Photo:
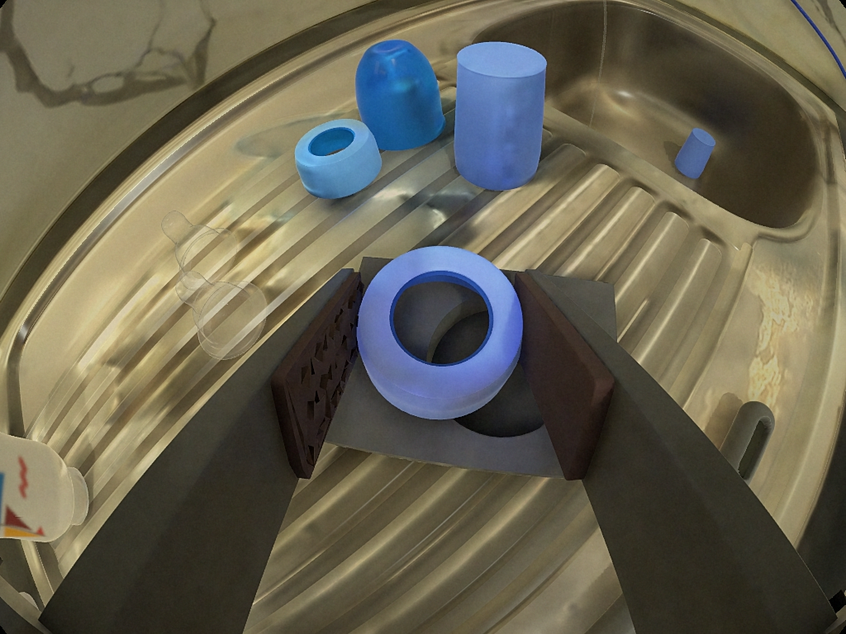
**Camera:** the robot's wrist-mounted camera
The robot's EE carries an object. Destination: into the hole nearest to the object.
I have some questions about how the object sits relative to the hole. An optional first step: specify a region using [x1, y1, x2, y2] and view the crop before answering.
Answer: [310, 160, 700, 550]
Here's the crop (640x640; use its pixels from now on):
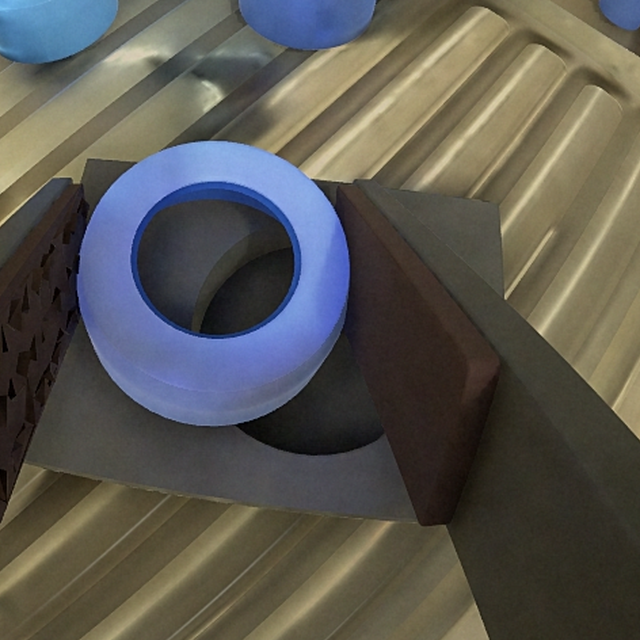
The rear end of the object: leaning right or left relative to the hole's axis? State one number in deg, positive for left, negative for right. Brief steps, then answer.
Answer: Lower end at (211, 300)
20 mm back along its center line: (216, 257)
If it were straight, that would be at (203, 253)
The difference has a component of 13.2 px right
At about 6.87 px/mm, that's 13.2 / 6.87 = 1.9 mm
Its rear end leans asin(1.9 / 20) = 5° that way, so its lower end points left
=> -5
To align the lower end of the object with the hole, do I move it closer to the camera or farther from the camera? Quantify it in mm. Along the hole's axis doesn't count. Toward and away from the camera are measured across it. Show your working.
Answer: Lower end at (211, 300), hole at (317, 329)
Gap along the axis ≈ 3.3 mm
Pushed straight in, it lands at (212, 307)
Its miss has a component of 14.9 px farther from the camera
Scale that way ≈ 5.28 px/mm
Offset = 14.9 / 5.28 = 2.8 mm
=> 2.8 mm closer
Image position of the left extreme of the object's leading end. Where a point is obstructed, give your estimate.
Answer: (88, 287)
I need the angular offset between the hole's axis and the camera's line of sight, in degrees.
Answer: 18
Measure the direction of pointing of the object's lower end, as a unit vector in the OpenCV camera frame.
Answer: [0.01, 0.38, 0.93]
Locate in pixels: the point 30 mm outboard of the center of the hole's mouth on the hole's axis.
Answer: (340, 260)
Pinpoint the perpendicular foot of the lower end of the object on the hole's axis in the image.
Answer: (319, 323)
